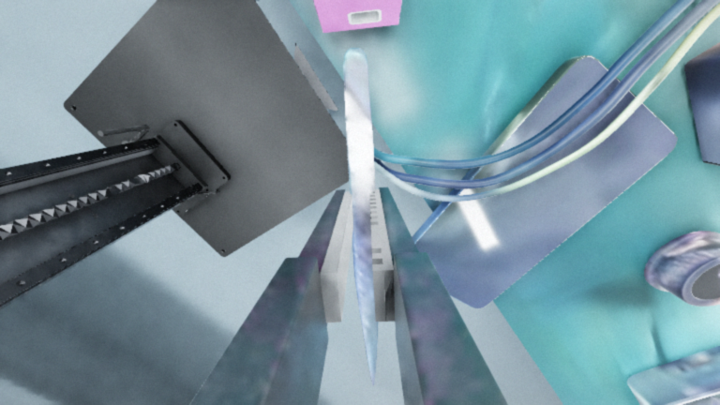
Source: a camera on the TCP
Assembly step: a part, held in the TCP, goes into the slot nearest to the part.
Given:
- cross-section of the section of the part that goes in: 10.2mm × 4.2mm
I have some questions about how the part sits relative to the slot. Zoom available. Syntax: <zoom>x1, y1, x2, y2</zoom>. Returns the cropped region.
<zoom>240, 0, 450, 210</zoom>
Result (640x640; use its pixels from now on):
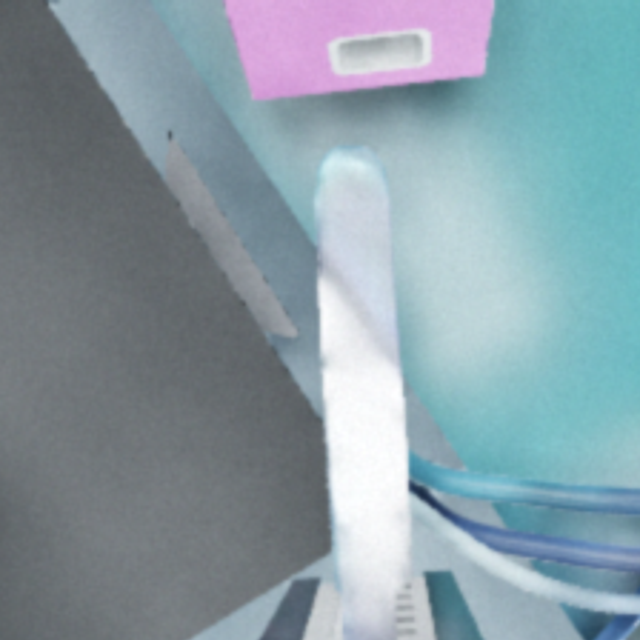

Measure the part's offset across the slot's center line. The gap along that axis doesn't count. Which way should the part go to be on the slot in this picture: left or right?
right

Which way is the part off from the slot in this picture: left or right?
left

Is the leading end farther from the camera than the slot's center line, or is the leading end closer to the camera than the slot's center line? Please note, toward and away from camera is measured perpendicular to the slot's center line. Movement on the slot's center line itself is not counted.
Closer

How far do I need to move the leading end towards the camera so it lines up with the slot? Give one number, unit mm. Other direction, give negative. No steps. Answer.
-3

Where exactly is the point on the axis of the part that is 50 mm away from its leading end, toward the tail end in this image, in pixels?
(372, 538)

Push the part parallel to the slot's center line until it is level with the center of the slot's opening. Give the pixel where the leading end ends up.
(341, 38)

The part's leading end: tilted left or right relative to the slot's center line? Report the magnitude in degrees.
Right, 1°

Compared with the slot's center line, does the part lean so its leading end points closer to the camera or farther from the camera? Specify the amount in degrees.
Farther, 1°

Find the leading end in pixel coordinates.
(349, 152)

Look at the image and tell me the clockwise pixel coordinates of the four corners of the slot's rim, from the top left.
(336, 42), (423, 32), (422, 63), (340, 72)

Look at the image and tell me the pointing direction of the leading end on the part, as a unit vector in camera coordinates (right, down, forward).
[-0.06, -1.00, 0.00]

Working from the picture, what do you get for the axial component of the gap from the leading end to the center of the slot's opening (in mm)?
15 mm

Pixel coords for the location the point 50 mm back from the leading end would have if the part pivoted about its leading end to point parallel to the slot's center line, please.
(376, 538)
